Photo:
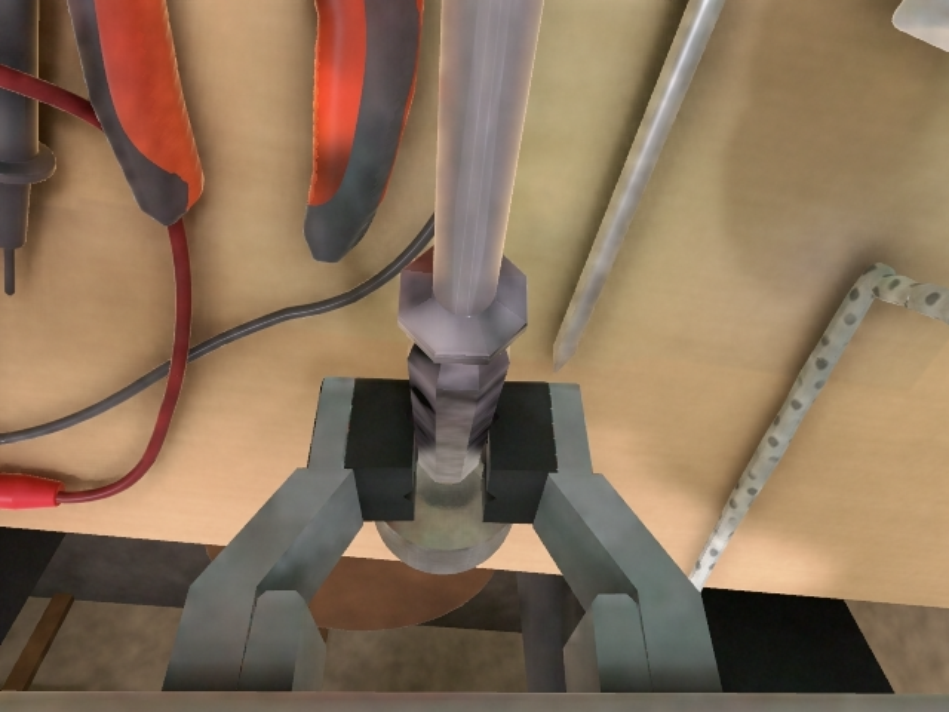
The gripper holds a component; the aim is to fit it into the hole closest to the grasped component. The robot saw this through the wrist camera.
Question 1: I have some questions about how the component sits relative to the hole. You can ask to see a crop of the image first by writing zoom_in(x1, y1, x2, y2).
zoom_in(350, 310, 570, 530)
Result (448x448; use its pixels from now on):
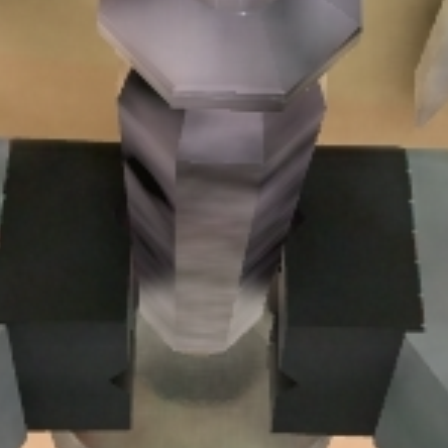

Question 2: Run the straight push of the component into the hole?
No. Tilt the component's tail end 7.8 deg to the far side, pivoting on its leading end. Then slide it straight in.

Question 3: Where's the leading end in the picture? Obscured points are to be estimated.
[199, 305]

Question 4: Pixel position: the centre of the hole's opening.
[199, 321]

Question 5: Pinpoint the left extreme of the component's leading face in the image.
[148, 301]

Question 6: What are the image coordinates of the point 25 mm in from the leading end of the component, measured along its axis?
[206, 240]

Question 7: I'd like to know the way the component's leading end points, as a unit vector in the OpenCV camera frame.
[-0.06, 0.36, 0.93]

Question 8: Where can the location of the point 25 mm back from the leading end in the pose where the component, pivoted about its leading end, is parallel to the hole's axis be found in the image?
[210, 200]

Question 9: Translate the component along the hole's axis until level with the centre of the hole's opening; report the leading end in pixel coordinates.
[198, 317]

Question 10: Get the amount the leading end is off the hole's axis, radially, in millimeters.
0 mm
